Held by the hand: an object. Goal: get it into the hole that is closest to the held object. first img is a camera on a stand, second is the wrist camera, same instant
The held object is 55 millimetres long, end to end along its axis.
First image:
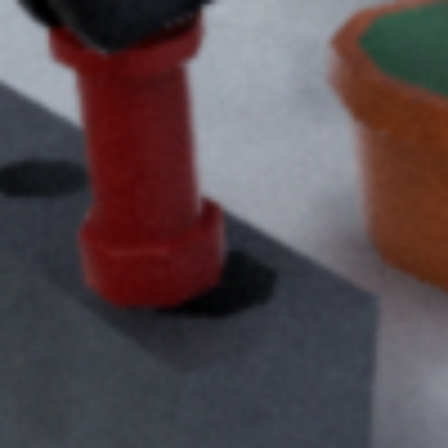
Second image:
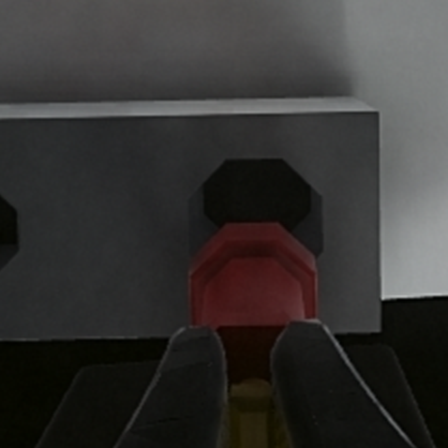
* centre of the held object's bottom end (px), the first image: (157, 273)
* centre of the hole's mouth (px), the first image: (203, 281)
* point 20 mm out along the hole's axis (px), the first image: (205, 158)
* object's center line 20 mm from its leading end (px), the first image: (142, 152)
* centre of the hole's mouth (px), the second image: (255, 225)
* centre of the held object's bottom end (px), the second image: (253, 278)
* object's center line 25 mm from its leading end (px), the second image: (253, 345)
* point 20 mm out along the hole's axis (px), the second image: (254, 250)
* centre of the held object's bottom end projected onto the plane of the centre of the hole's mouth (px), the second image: (253, 273)
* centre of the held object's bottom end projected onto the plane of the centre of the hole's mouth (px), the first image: (157, 294)

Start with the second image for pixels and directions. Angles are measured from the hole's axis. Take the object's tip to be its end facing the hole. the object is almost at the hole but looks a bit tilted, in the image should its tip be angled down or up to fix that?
its tip should be angled down.

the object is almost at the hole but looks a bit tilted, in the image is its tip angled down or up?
its tip is angled up.

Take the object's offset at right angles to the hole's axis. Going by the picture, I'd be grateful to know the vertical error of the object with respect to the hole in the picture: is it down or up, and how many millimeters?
Down, 8 mm

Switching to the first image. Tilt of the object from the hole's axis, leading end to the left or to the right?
right

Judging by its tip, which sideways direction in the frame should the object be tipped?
Left

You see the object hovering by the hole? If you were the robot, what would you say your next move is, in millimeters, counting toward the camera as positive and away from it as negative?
-4 mm
